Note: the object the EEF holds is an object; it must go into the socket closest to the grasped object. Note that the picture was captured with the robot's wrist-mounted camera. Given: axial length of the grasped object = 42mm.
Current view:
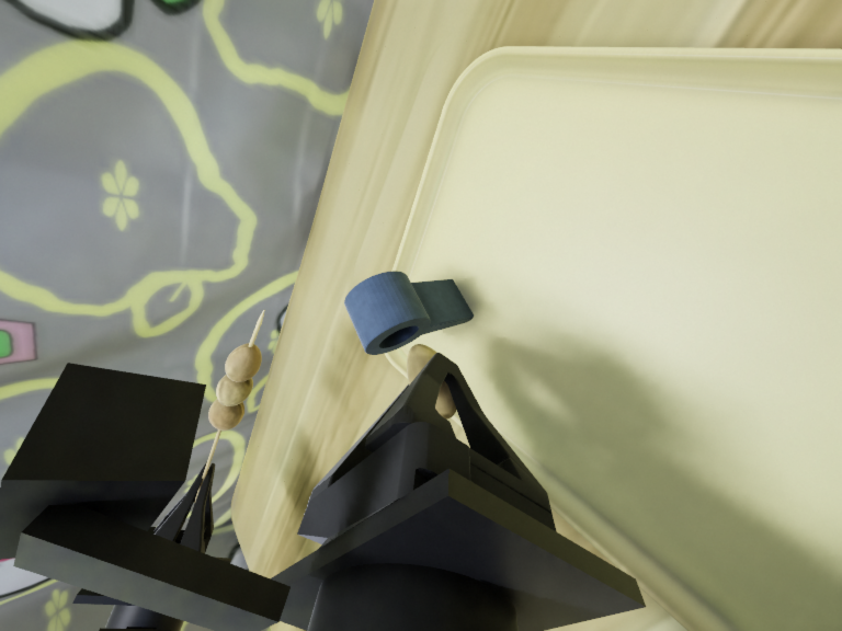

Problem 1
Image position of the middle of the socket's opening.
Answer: [398, 337]

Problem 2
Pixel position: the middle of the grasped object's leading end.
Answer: [414, 345]

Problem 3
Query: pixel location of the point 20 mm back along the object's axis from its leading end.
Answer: [430, 378]

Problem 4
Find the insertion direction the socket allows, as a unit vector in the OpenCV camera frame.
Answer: [-0.44, -0.84, 0.33]

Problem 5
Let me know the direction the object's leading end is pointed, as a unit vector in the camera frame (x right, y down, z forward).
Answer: [-0.44, -0.85, 0.31]

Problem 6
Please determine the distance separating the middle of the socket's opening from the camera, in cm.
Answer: 19.2 cm

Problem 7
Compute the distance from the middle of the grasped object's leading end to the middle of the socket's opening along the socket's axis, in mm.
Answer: 10

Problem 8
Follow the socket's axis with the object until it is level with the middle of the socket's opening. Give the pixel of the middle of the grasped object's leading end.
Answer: [406, 329]

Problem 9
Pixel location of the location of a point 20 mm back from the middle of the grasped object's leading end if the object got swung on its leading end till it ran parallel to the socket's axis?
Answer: [430, 378]

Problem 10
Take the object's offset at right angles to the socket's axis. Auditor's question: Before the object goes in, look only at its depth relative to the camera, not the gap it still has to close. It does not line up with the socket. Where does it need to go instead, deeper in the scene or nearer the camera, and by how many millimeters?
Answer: Deeper in the scene, 6 mm

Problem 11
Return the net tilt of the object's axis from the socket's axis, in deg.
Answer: 2
